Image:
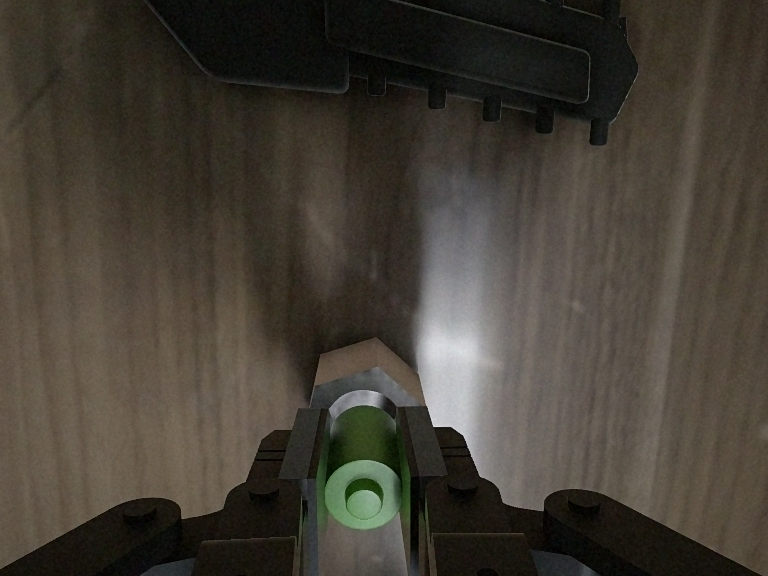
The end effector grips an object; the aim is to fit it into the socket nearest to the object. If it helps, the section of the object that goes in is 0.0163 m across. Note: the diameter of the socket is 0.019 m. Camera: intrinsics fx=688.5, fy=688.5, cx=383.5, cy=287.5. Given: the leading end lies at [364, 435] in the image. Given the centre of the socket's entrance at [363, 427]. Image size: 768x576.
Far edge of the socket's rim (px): [363, 463]
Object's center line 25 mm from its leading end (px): [364, 496]
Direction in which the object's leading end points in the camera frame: [-0.03, -0.29, 0.96]
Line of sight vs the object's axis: 29°
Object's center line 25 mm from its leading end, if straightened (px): [364, 487]
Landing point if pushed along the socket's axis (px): [364, 428]
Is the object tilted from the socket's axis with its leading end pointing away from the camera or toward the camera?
Toward
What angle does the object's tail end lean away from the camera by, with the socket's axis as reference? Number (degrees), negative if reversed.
5
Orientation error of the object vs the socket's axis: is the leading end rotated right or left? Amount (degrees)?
0°
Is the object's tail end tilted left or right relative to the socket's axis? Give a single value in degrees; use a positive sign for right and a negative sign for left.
0
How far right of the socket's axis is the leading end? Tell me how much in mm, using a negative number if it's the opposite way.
0
